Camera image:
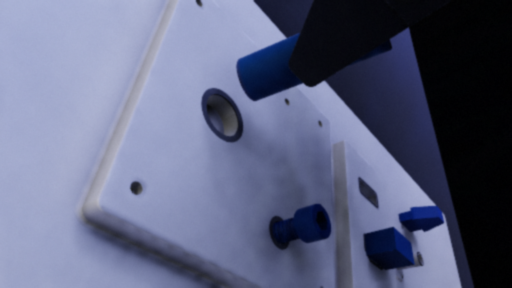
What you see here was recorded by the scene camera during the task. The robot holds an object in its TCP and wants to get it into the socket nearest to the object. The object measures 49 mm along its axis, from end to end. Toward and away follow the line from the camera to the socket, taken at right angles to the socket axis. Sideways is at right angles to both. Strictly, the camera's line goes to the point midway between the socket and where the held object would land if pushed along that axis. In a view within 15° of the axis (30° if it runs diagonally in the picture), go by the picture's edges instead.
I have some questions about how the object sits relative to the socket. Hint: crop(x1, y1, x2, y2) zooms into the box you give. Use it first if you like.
crop(160, 20, 300, 160)
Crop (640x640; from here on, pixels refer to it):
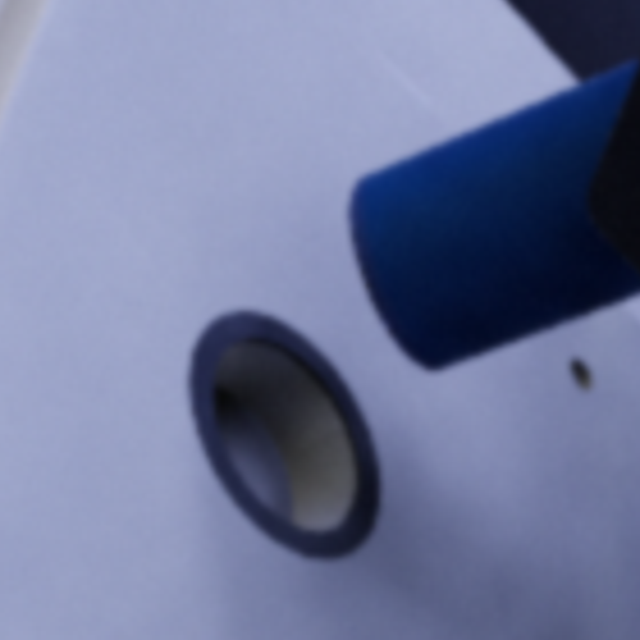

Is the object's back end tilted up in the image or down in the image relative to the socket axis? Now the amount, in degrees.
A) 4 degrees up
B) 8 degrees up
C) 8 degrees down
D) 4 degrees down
C

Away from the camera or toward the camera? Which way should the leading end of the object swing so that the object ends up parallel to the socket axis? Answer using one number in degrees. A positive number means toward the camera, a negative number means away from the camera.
-12
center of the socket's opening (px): [289, 433]
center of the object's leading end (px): [396, 276]
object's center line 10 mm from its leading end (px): [511, 230]
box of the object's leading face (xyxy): [345, 179, 443, 373]
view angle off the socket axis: 54 degrees
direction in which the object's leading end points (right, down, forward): [-0.89, 0.30, 0.35]
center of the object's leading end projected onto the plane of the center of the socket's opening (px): [265, 353]
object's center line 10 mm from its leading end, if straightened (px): [495, 218]
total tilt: 14 degrees
